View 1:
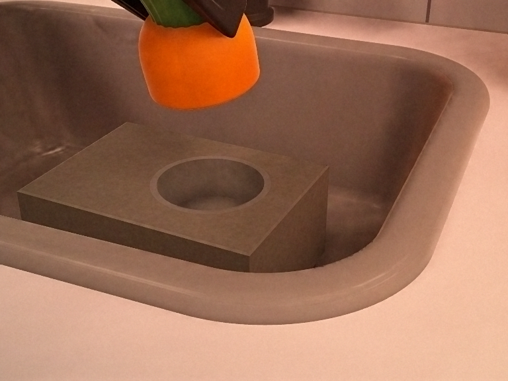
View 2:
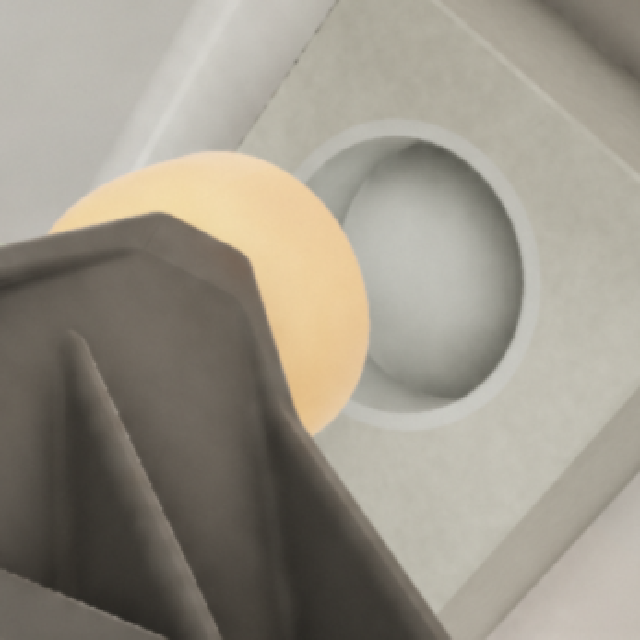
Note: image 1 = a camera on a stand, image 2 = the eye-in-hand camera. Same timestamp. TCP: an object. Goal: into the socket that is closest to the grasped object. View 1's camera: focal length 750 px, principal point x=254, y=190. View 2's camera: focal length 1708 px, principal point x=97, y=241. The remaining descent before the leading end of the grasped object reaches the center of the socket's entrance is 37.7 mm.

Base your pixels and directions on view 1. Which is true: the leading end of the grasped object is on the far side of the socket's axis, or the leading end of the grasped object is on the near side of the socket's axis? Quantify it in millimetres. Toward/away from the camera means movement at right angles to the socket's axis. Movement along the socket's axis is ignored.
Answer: 0.4 mm to the far side

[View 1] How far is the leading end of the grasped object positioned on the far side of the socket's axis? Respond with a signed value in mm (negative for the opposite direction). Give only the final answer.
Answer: +0.4

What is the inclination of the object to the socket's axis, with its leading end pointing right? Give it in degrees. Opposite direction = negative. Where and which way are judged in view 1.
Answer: +10

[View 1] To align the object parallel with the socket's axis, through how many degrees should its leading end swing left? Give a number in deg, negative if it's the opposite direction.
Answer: +10

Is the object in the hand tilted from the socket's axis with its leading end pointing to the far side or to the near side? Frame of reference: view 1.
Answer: Far side

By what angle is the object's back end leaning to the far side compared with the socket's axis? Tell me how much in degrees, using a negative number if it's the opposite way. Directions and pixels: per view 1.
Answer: -7

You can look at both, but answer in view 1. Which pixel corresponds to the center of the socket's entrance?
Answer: x=210, y=182

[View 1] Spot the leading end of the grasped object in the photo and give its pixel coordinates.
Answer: x=204, y=80

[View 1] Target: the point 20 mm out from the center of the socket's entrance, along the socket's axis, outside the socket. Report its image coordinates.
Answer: x=208, y=130

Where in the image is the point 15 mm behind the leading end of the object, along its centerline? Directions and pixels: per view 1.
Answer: x=194, y=39

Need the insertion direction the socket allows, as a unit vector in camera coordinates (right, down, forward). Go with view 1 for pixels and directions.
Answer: [0.00, 0.87, 0.48]

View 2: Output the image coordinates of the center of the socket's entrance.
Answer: x=393, y=276

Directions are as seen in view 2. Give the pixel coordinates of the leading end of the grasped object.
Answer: x=230, y=301

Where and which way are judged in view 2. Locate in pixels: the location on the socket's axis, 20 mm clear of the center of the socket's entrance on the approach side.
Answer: x=314, y=285

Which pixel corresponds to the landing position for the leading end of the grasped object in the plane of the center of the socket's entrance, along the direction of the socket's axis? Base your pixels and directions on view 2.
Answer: x=390, y=282

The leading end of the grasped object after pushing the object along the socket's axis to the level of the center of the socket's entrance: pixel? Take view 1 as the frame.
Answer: x=207, y=182

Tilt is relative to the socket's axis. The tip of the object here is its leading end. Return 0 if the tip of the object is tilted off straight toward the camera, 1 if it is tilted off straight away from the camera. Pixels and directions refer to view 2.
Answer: 1
